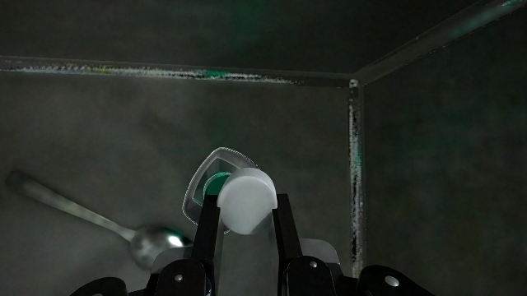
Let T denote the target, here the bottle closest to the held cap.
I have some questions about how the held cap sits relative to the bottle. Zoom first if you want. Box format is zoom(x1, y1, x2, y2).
zoom(160, 110, 300, 250)
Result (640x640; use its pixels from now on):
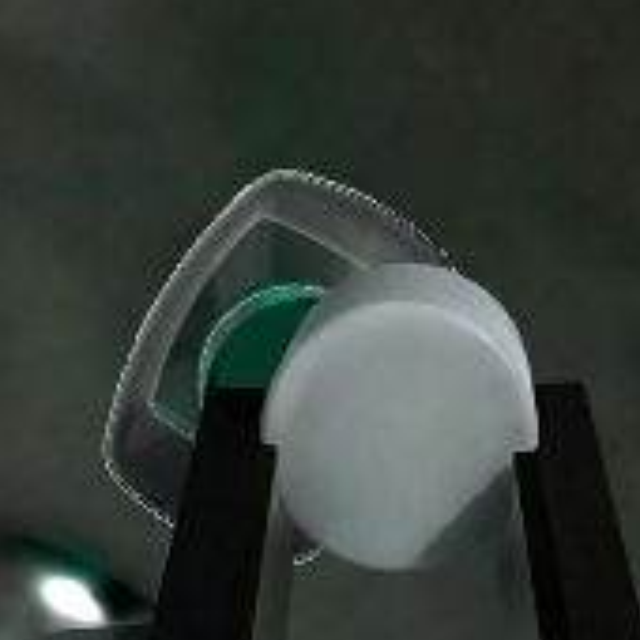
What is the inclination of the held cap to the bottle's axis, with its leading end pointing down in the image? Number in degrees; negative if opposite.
-8
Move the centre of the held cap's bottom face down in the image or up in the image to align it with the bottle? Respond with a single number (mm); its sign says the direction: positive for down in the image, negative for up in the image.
2.1
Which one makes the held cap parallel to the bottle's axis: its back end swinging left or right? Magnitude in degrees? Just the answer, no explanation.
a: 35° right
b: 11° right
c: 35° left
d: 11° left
b
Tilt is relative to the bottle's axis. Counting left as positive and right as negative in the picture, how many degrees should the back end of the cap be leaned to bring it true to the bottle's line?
-11°
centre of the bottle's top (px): [308, 400]
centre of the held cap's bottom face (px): [407, 383]
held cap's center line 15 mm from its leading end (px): [400, 429]
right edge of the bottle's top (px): [411, 397]
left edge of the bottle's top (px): [202, 403]
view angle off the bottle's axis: 9°
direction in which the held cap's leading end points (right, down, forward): [-0.01, -0.11, 0.99]
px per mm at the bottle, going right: 10.3
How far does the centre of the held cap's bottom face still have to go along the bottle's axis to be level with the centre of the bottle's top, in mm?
Can't tell exactly when looking along the axis: about 0 to 9 mm. A side view would help.
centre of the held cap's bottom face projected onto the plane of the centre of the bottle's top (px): [399, 376]
